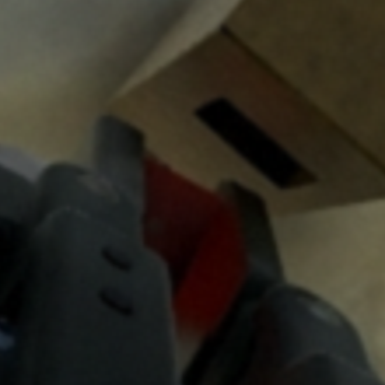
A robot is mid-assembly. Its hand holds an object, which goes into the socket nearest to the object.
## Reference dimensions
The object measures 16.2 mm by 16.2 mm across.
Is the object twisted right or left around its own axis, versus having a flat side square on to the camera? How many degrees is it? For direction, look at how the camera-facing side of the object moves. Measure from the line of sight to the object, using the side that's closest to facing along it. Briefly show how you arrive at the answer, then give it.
Across its leading end, its midline runs from (117, 151) to (217, 206)
Square to the camera, that would run from (116, 153) to (219, 205)
So it's rolled about 9° right
=> Right, 9°

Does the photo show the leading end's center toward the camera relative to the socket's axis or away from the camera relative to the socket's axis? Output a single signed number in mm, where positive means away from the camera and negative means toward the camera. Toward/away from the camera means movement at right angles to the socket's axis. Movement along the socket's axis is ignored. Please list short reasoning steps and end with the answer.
Leading end at (167, 179), socket at (252, 145)
Gap along the axis ≈ 9.8 mm
Pushed straight in, it lands at (210, 126)
Its miss has a component of 12.1 px away from the camera
Scale that way ≈ 1.86 px/mm
Offset = 12.1 / 1.86 = 6.5 mm
=> 6.5

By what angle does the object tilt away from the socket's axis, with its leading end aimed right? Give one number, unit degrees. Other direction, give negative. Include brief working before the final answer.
Leading end at (167, 179)
10 mm back along its center line: (136, 243)
If it were straight, that would be at (122, 234)
The difference has a component of 15.9 px right
At about 7.34 px/mm, that's 15.9 / 7.34 = 2.2 mm
Its tail end leans asin(2.2 / 10) = 13° that way, so its leading end points left
=> -13

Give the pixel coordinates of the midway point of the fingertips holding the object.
(146, 215)

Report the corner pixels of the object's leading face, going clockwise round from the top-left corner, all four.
(106, 158), (129, 144), (233, 201), (202, 211)

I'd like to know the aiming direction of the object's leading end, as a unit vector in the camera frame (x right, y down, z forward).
[0.45, -0.84, 0.30]
